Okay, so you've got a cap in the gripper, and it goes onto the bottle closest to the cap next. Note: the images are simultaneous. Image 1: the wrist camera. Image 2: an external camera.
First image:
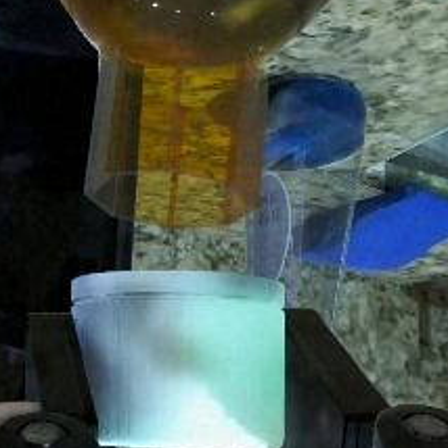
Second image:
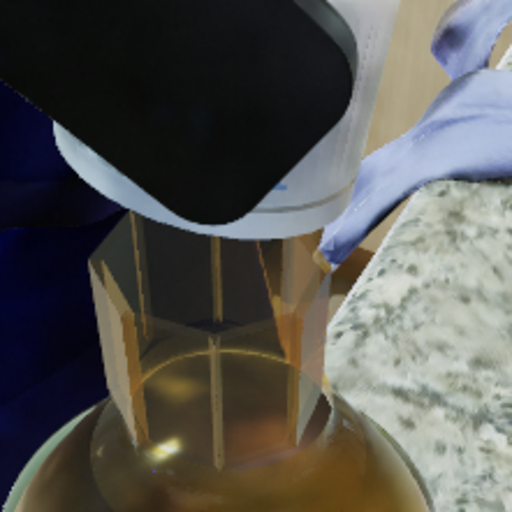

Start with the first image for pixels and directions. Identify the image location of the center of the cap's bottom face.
(175, 283)
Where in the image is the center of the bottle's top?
(169, 200)
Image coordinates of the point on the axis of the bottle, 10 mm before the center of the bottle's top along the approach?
(162, 261)
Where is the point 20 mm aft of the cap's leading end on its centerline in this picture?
(172, 415)
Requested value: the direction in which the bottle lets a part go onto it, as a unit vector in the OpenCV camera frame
[0.15, -0.95, 0.26]
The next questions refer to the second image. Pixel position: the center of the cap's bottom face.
(211, 153)
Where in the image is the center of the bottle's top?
(214, 262)
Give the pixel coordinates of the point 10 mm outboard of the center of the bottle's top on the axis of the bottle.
(211, 191)
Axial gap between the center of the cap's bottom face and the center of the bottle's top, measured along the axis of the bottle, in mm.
13.4 mm
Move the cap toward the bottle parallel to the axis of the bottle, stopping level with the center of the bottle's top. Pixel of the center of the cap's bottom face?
(215, 249)
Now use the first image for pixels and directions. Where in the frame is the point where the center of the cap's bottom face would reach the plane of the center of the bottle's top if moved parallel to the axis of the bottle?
(184, 202)
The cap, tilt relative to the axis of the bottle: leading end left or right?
Left
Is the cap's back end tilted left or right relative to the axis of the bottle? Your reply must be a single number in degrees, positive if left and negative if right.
-5
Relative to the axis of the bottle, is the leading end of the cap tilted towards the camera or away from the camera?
Towards
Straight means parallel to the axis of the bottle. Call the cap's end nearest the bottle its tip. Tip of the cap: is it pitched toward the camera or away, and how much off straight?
Toward, 8°
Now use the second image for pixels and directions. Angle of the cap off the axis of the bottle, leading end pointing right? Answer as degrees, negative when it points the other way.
-9
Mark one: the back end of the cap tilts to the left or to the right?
right
